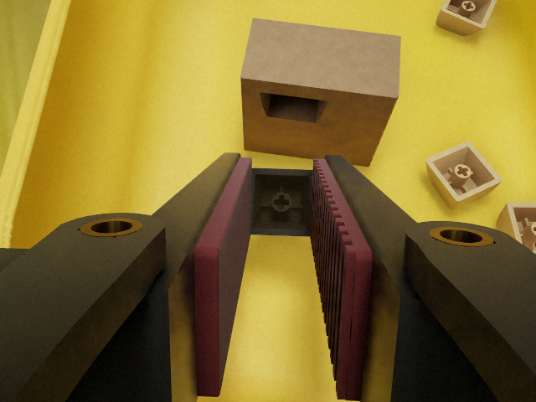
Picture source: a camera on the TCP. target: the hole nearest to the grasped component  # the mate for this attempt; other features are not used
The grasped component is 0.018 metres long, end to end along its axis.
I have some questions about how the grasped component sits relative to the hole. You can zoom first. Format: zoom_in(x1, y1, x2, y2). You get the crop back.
zoom_in(210, 50, 450, 290)
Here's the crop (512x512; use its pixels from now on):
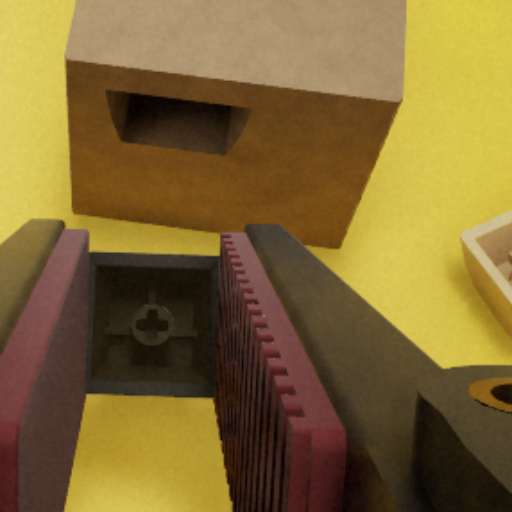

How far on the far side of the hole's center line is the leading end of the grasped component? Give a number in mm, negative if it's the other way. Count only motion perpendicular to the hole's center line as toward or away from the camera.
0.2

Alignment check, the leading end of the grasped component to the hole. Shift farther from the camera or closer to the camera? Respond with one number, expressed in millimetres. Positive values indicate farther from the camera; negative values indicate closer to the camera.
-0.2

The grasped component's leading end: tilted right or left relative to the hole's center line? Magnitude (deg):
Left, 6.7°

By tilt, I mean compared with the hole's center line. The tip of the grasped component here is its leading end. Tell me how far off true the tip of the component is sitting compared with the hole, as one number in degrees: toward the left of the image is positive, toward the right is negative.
6.7°

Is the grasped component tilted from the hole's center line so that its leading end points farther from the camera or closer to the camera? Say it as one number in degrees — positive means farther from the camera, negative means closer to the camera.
-11.7

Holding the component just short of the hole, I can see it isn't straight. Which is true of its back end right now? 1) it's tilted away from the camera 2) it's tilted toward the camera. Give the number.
1
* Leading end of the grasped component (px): (153, 262)
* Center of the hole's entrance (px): (176, 124)
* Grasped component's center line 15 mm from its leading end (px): (150, 376)
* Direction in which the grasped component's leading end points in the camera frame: [0.03, -0.97, 0.24]
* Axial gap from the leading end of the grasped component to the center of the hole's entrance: 21.9 mm
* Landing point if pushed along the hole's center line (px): (174, 125)
